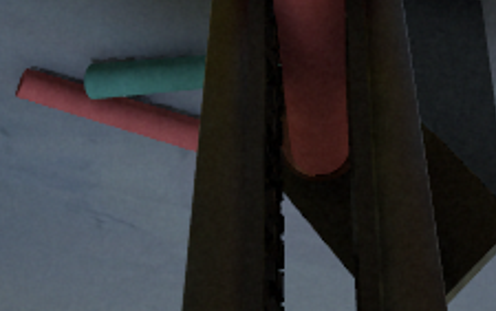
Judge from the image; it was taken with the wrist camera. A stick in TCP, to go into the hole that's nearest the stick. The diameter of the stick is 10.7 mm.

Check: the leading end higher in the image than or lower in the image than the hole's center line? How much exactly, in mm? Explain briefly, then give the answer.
Leading end at [320, 146], hole at [320, 134]
Gap along the axis ≈ 2.9 mm
Pushed straight in, it lands at [323, 149]
Its miss has a component of 14.3 px down in the image
Scale that way ≈ 5.42 px/mm
Offset = 14.3 / 5.42 = 2.6 mm
=> 2.6 mm lower

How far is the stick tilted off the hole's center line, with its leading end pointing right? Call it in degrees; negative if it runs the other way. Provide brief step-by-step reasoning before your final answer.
Leading end at [320, 146]
30 mm back along its center line: [314, 72]
If it were straight, that would be at [282, 115]
The difference has a component of 30.1 px right
At about 6.38 px/mm, that's 30.1 / 6.38 = 4.7 mm
Its back end leans asin(4.7 / 30) = 9° that way, so its leading end points left
=> -9

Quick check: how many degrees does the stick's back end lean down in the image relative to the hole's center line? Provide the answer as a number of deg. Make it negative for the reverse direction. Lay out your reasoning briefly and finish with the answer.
Leading end at [320, 146]
30 mm back along its center line: [314, 72]
If it were straight, that would be at [282, 115]
The difference has a component of 42.6 px up in the image
At about 6.51 px/mm, that's 42.6 / 6.51 = 6.5 mm
Its back end leans asin(6.5 / 30) = 13° that way, so its leading end points down in the image
=> -13
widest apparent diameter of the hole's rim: 82 px
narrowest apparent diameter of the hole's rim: 78 px
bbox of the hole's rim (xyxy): [280, 94, 359, 176]
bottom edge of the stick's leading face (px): [319, 175]
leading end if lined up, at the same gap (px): [316, 132]
